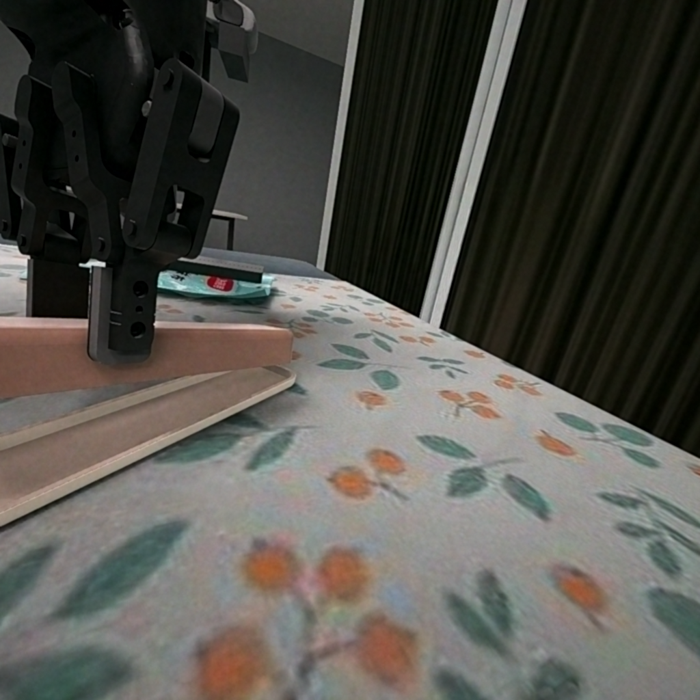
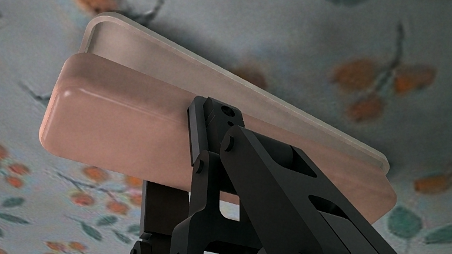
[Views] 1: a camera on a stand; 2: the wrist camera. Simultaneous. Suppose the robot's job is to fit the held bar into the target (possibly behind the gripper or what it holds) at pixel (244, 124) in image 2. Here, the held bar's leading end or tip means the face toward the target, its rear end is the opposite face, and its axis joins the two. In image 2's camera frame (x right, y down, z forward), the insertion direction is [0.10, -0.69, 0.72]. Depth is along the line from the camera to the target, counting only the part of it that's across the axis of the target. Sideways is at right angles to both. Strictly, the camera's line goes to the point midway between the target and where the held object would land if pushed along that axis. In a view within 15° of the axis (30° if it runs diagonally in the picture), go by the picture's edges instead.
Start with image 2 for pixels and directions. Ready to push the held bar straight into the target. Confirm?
No. Swing the held bar's rear end 12.7 deg left and 3.4 deg away from the camera, pivoting on its leading end. Move the held bar 2.8 mm away from the camera. Then push it straight in.
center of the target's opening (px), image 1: (161, 408)
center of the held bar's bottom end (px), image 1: (156, 369)
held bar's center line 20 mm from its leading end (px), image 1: (158, 331)
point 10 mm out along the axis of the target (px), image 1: (161, 391)
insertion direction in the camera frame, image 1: [-0.17, 0.93, 0.32]
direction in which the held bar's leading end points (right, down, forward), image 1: [-0.11, 0.99, 0.11]
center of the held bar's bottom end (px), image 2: (242, 148)
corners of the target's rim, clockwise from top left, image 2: (97, 12), (392, 167), (343, 199), (76, 75)
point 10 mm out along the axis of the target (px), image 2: (243, 135)
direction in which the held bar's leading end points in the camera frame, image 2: [-0.12, -0.65, 0.75]
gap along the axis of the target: 22.7 mm
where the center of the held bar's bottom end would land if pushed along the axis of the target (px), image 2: (244, 120)
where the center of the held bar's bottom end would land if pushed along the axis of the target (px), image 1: (156, 407)
